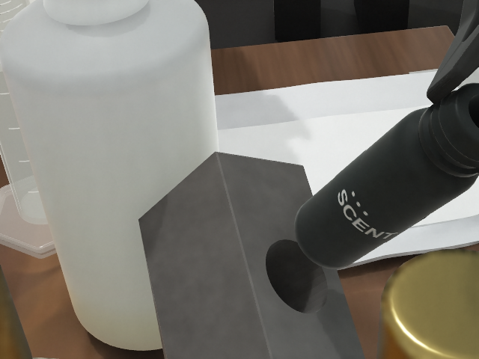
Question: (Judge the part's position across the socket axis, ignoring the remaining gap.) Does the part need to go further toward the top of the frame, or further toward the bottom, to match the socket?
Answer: Further toward the bottom
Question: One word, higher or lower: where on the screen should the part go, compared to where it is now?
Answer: lower
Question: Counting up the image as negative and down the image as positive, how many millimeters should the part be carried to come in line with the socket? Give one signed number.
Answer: +5.8 mm
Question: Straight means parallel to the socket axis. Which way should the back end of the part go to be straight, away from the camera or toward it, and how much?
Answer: Away from the camera, 19 degrees.
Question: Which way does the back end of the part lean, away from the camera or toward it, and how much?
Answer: Toward the camera, 19 degrees.
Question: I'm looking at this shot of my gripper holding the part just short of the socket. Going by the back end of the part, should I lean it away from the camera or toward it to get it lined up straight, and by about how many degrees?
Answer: Away from the camera, 19°
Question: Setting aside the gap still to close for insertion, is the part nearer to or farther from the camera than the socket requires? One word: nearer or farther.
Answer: farther
